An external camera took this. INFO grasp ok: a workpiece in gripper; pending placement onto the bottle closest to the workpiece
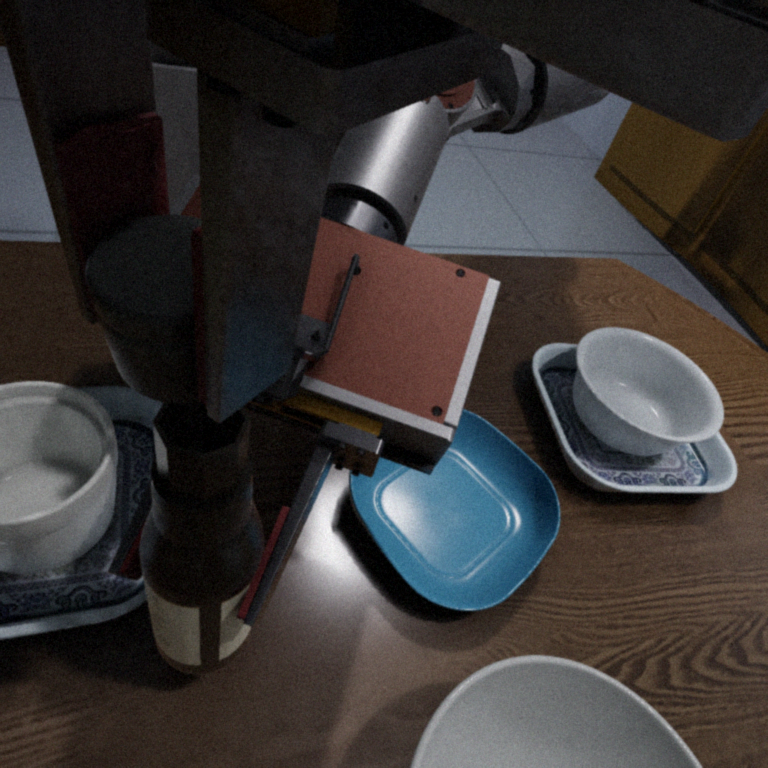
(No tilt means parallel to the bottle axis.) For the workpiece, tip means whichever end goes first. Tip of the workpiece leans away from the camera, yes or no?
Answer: Yes
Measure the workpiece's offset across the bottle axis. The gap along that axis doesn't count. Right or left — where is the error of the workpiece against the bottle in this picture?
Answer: Left
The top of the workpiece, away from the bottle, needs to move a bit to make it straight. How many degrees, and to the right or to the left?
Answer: 6° to the right
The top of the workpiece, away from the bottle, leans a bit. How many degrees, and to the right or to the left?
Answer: 6° to the left
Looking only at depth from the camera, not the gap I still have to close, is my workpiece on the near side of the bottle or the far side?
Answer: It's on the near side.
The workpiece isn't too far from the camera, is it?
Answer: No, it isn't.
